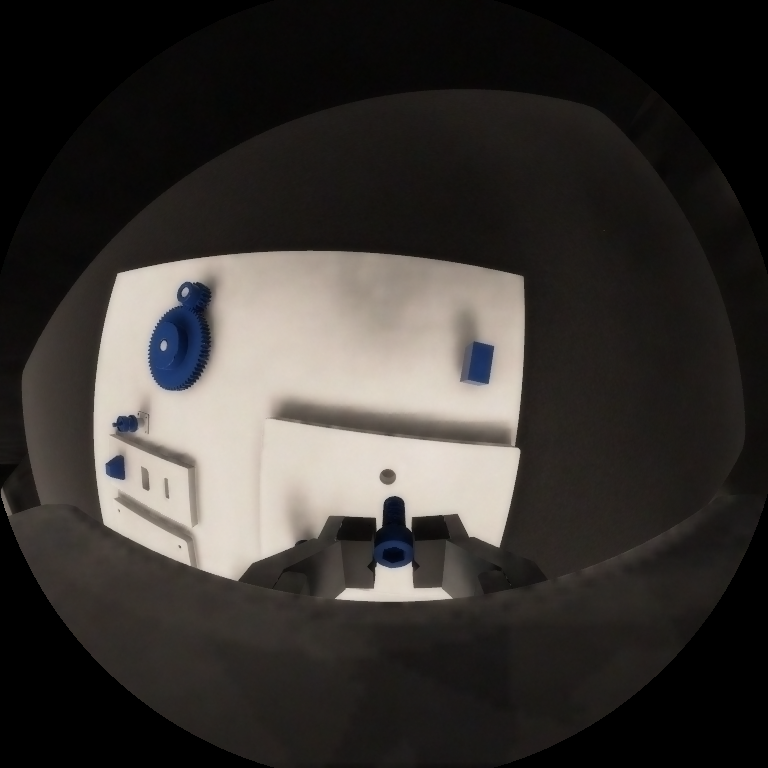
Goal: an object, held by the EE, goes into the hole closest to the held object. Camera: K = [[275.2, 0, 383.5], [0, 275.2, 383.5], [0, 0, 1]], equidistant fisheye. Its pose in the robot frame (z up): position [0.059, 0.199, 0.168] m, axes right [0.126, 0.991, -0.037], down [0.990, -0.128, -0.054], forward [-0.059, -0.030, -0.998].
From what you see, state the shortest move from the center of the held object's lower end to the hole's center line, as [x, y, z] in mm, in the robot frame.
[2.2, -3.8, 0.0]

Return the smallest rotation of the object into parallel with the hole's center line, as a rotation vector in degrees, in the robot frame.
[-1, -13, 0]

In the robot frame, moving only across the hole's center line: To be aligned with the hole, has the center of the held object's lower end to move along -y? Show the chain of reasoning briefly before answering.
Move right ≈ -3.4 mm, along [0.17, 0.99, 0.00]
Move farther from the camera ≈ 2.8 mm, along [0.99, -0.17, 0.00]
y: -3.4 × 0.99 + 2.8 × -0.17 = -3.8 mm
=> yes

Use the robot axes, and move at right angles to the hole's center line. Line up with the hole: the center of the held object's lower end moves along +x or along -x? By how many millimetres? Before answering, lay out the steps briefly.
Move right ≈ -3.4 mm, along [0.17, 0.99, 0.00]
Move farther from the camera ≈ 2.8 mm, along [0.99, -0.17, 0.00]
x: -3.4 × 0.17 + 2.8 × 0.99 = 2.2 mm
=> 2.2 mm +x

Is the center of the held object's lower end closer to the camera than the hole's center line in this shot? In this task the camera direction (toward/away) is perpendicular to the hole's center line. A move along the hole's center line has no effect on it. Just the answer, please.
yes

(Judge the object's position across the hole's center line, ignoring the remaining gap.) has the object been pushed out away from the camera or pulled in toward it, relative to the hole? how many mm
pulled in toward the camera, 2.8 mm

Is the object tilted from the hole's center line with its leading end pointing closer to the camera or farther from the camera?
closer

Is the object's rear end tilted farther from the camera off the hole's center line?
yes

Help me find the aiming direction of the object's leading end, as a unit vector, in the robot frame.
[-0.22, 0.02, -0.98]

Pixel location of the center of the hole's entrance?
(387, 476)

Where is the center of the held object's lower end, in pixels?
(394, 503)

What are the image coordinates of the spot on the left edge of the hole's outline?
(379, 476)

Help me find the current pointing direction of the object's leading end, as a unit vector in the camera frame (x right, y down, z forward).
[0.03, -0.17, 0.99]

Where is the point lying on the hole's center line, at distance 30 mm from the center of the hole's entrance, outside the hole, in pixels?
(386, 495)

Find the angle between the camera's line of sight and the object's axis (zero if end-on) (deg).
35

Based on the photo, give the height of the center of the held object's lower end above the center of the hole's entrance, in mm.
47.1

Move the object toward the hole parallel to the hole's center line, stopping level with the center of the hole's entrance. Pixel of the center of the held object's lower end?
(394, 472)

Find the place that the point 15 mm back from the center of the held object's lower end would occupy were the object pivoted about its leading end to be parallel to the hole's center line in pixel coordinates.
(393, 520)

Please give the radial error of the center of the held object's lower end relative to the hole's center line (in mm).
4.4
